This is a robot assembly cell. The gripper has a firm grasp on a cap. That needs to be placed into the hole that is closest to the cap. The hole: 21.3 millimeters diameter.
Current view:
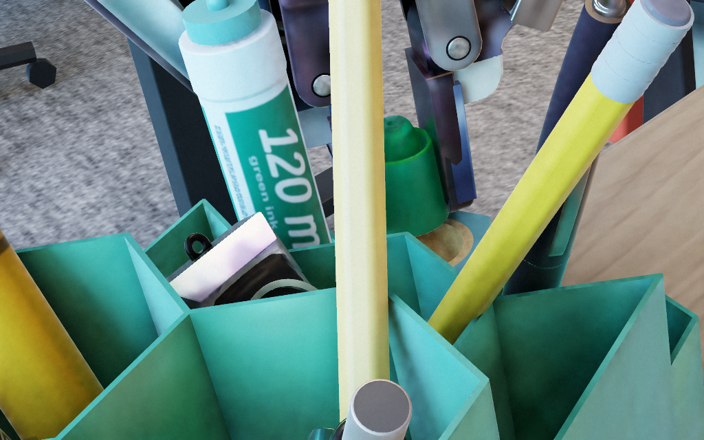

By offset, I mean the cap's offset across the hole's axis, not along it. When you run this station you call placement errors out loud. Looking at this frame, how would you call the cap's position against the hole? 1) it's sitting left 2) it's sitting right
1
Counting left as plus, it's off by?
0.6 mm
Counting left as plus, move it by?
-0.6 mm
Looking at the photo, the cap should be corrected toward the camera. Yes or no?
Yes
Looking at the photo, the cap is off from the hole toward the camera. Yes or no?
No
